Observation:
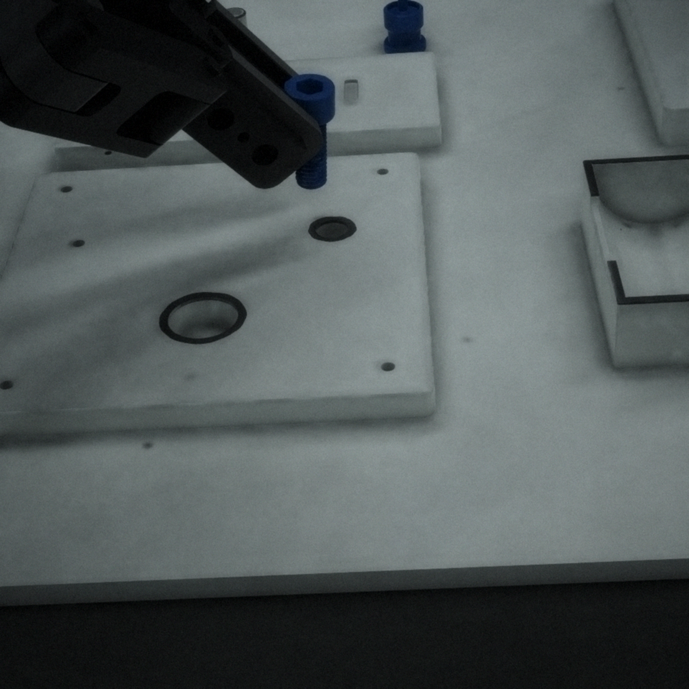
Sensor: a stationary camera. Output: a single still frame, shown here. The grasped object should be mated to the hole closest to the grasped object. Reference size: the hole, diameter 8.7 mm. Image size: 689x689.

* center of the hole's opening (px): (332, 228)
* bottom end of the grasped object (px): (311, 180)
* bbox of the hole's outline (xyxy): [315, 219, 348, 237]
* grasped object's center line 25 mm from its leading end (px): (309, 97)
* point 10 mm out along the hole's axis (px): (329, 196)
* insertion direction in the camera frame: [0.07, 0.80, 0.60]
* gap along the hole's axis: 15.3 mm
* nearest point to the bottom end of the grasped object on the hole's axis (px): (328, 179)
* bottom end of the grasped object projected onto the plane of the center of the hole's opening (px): (315, 230)
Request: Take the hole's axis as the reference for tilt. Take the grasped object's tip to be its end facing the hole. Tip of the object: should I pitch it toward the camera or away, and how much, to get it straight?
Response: Toward, 4.8°
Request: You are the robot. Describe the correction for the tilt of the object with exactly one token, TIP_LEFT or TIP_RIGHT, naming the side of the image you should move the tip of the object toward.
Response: TIP_RIGHT
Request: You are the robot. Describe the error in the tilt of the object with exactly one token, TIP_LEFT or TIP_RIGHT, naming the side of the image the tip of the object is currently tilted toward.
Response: TIP_LEFT
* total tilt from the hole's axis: 5.9°
